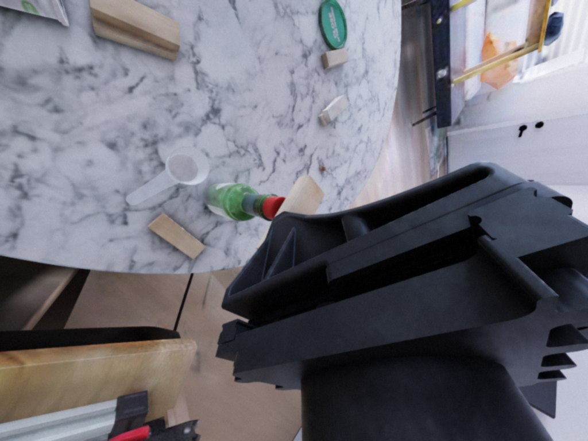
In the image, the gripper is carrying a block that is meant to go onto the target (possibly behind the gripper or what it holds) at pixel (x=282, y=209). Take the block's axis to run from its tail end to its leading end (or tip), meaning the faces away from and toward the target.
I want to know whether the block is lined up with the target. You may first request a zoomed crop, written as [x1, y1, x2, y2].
[200, 180, 340, 320]
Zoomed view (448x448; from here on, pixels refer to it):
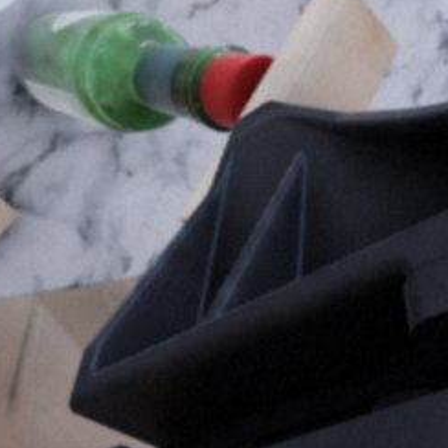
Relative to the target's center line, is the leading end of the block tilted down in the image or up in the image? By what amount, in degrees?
down, 9.5 degrees
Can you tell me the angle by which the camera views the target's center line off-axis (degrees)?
35.7 degrees
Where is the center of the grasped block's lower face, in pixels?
(282, 123)
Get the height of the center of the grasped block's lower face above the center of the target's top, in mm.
11.9 mm
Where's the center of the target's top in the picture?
(262, 94)
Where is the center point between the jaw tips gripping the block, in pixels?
(289, 142)
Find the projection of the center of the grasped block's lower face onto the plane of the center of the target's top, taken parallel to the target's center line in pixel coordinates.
(257, 118)
